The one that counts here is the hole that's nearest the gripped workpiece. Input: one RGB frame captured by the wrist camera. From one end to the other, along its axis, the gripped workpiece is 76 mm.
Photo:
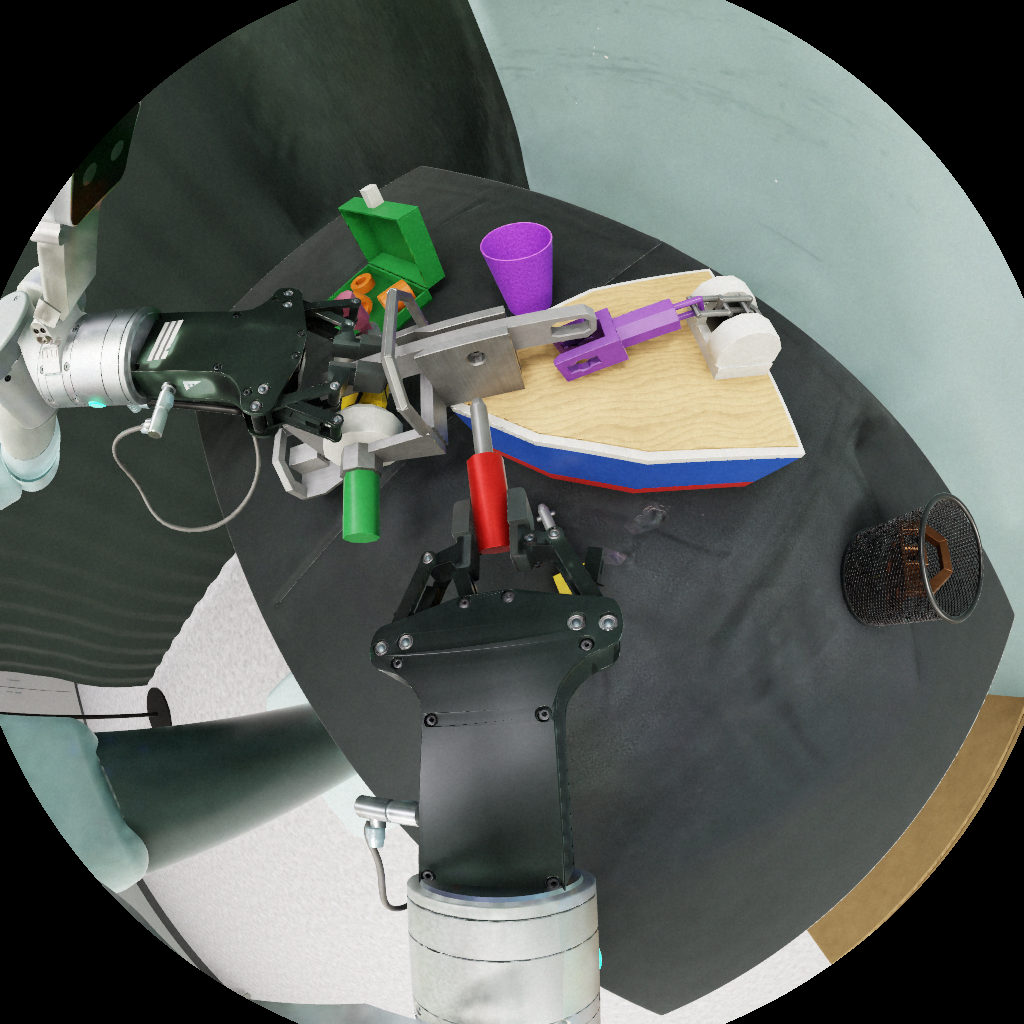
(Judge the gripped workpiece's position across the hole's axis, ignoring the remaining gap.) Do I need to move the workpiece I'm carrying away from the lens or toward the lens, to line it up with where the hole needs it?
I need to move it toward the lens.
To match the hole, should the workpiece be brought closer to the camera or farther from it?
Closer
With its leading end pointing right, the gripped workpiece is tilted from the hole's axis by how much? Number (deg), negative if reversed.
-1
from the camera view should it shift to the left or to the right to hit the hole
to the right
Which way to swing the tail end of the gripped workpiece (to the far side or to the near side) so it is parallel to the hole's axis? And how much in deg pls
1° to the near side
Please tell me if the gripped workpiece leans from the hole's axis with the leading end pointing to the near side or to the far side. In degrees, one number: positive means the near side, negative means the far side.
+1
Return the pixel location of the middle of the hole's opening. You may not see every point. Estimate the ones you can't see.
(476, 358)
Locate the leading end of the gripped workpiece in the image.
(477, 399)
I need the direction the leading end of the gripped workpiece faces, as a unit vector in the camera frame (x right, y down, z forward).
[-0.14, -0.95, 0.27]
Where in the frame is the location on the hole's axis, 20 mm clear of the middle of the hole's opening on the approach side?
(479, 388)
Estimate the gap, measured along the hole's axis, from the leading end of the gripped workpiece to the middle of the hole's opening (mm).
25.0
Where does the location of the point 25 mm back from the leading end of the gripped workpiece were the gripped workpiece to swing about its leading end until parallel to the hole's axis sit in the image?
(481, 443)
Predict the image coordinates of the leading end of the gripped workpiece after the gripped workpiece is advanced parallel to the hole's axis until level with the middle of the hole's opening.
(473, 361)
